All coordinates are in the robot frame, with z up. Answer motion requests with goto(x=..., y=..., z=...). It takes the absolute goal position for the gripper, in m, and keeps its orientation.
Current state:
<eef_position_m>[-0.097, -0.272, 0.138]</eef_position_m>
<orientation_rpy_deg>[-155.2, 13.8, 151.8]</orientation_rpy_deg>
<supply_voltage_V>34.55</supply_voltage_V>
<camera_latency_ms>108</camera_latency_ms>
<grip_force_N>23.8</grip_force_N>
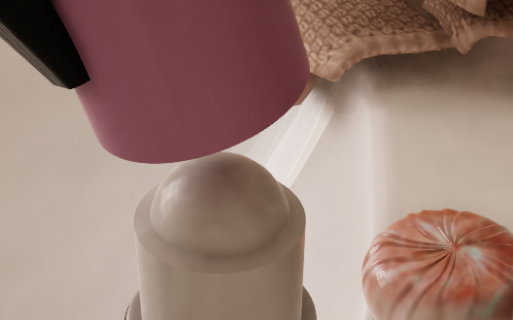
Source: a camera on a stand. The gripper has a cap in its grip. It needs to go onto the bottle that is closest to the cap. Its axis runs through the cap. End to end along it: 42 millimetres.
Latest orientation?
[-155.2, 13.8, 151.8]
